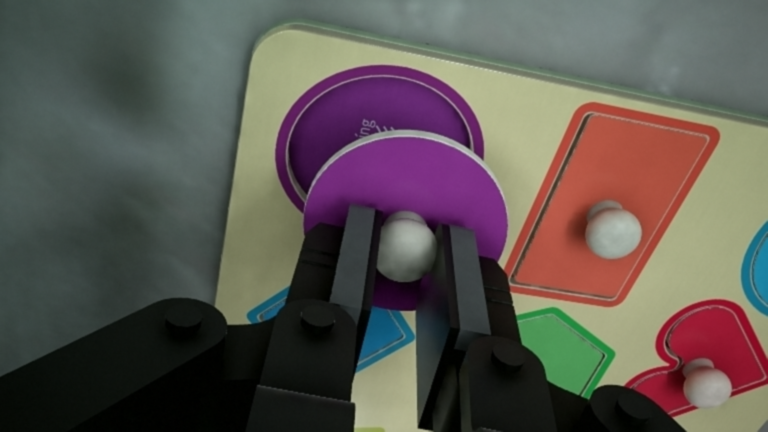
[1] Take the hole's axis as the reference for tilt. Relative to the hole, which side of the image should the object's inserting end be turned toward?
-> Left
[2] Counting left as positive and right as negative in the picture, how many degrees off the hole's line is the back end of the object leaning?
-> 4°
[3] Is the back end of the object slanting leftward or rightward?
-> It slants leftward.
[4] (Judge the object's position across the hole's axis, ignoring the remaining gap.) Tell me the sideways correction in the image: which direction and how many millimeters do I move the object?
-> Left, 4.5 mm
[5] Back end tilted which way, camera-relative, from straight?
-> Toward the camera.
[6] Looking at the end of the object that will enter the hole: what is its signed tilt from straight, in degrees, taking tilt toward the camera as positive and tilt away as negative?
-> -7°
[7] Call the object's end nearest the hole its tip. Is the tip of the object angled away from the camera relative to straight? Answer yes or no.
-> yes
